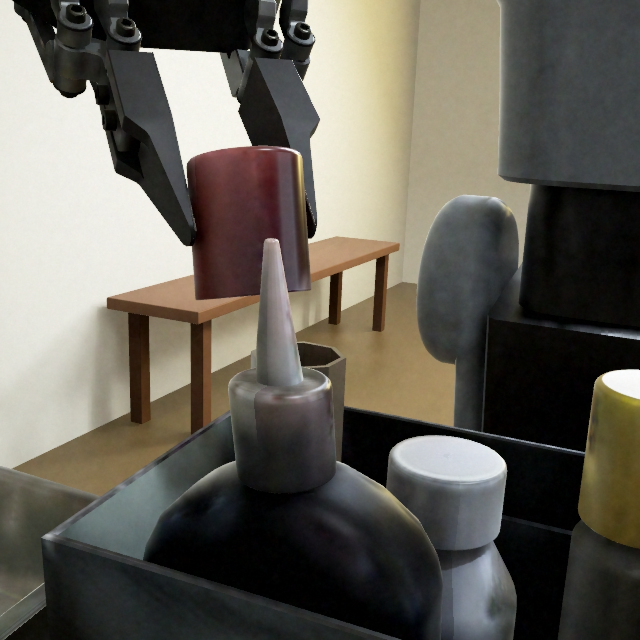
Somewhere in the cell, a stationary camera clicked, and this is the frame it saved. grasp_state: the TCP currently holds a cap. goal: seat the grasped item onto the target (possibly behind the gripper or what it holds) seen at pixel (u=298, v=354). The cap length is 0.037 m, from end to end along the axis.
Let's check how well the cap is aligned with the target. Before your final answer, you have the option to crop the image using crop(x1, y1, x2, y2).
crop(60, 40, 450, 430)
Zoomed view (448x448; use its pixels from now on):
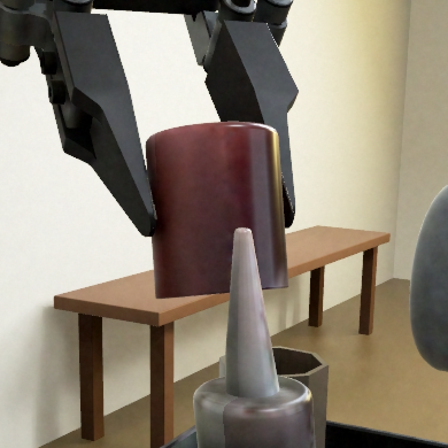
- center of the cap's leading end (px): (223, 293)
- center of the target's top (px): (273, 361)
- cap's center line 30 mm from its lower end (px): (211, 163)
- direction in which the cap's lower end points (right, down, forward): [0.09, 1.00, 0.04]
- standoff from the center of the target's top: 17.7 mm
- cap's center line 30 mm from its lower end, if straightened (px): (225, 161)
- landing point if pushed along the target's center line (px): (221, 367)
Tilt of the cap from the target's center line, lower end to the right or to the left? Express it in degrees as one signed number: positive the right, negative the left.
6.6
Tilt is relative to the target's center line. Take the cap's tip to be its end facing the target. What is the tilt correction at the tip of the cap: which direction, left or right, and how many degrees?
Left, 6.6°
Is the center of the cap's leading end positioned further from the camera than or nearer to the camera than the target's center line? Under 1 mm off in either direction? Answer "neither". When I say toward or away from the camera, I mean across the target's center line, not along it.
nearer
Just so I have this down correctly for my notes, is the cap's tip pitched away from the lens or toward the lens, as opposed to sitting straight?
Toward
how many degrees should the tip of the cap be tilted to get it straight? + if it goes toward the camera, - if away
-12.3°
